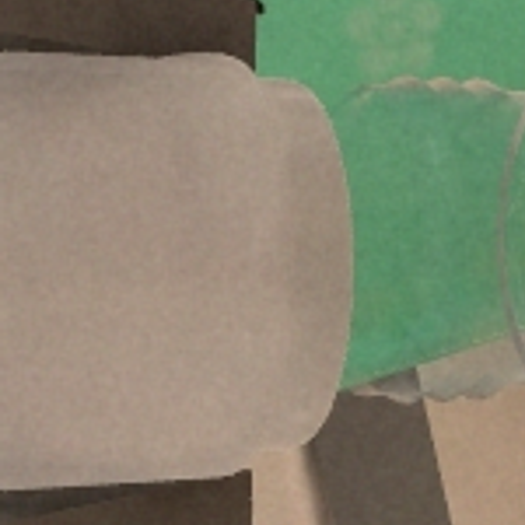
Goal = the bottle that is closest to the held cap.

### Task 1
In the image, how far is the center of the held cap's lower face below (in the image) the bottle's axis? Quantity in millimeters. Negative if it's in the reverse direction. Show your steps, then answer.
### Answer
Leading end at x=291, y=263, bottle at x=386, y=239
Gap along the axis ≈ 7.6 mm
Pushed straight on, it lands at x=387, y=262
Its miss has a component of 22.3 px down in the image
Scale that way ≈ 12.27 px/mm
Offset = 22.3 / 12.27 = 1.8 mm
Answer: 1.8
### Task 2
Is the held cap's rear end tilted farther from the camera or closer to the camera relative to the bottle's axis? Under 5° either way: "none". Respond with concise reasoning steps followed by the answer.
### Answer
If it were straight, the held cap would be seen about 72° from end-on
It's seen about 73° from end-on
Its rear end leans 73 - 72 = 1° farther from the camera, so its leading end points closer to the camera
Answer: none
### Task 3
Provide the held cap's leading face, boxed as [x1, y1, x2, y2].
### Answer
[235, 79, 355, 448]
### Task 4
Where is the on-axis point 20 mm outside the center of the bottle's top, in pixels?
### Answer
x=117, y=242
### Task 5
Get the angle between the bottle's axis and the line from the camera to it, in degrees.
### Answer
70°
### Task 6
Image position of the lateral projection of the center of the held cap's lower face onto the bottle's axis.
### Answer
x=289, y=240
